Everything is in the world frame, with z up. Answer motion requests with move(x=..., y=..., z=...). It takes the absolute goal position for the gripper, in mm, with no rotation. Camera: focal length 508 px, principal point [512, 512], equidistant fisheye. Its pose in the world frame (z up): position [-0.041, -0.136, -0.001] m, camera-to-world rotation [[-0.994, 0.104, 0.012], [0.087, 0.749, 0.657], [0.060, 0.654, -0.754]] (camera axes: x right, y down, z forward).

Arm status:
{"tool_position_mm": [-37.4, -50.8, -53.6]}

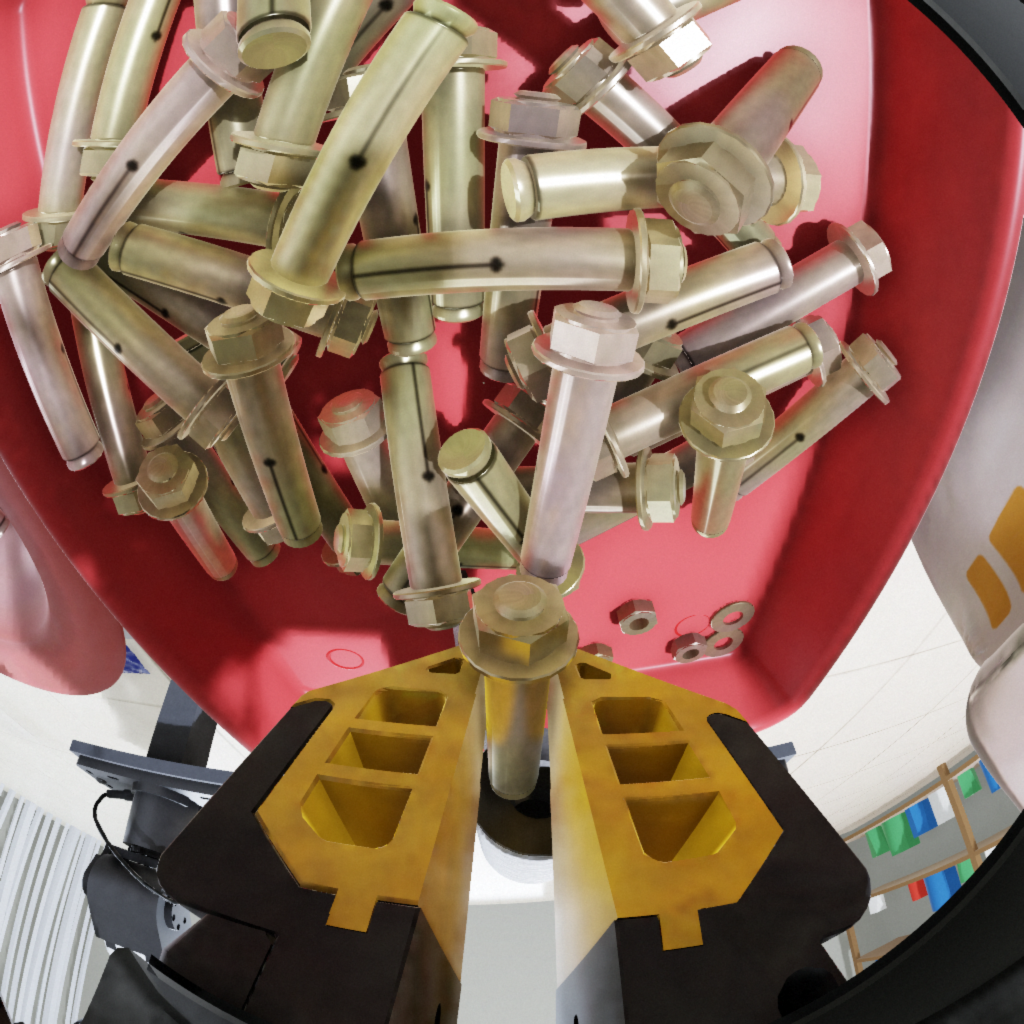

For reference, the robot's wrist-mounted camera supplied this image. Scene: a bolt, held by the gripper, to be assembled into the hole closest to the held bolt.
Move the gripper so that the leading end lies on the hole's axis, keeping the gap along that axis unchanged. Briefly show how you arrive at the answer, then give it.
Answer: Now at [-37.4, -50.8, -53.6]
Move by [-6.0, 0.5, 2.2]
x: -37.4 - 6.0 = -43.4
y: -50.8 + 0.5 = -50.3
z: -53.6 + 2.2 = -51.4
So: move(x=-43.4, y=-50.3, z=-51.4)
